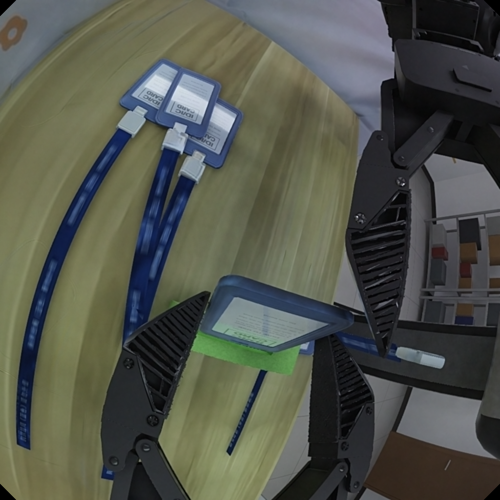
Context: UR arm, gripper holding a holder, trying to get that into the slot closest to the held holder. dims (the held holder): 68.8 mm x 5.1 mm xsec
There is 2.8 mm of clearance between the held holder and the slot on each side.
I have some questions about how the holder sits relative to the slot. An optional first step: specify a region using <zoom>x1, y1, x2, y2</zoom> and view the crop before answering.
<zoom>130, 260, 340, 470</zoom>
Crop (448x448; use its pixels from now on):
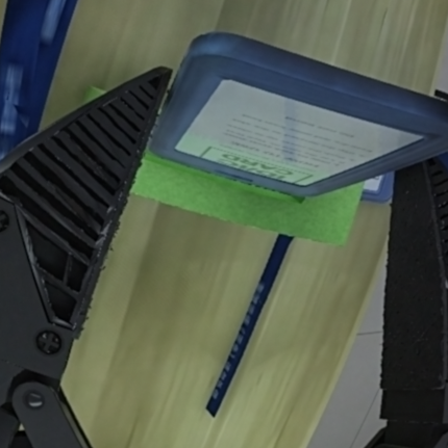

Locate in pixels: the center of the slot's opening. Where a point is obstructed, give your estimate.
x=222, y=169

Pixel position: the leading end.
x=230, y=172

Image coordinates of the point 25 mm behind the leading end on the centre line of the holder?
x=247, y=161

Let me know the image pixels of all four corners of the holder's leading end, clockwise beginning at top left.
x=158, y=144, x=301, y=185, x=299, y=197, x=154, y=156

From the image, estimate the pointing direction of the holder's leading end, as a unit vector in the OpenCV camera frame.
[-0.28, 0.50, 0.82]

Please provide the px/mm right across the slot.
2.5

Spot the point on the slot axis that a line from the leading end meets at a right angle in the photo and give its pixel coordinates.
x=223, y=171

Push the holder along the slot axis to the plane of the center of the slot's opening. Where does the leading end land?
x=228, y=170

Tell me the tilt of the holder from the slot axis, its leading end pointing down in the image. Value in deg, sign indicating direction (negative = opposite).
19

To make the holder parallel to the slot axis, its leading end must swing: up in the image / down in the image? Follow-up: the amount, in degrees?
19° up

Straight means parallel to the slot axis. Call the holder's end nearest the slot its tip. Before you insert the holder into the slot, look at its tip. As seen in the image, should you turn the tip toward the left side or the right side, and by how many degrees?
The right side, 5 degrees

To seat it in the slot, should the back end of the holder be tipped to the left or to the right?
left

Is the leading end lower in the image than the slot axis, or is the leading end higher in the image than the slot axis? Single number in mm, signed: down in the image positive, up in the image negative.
0
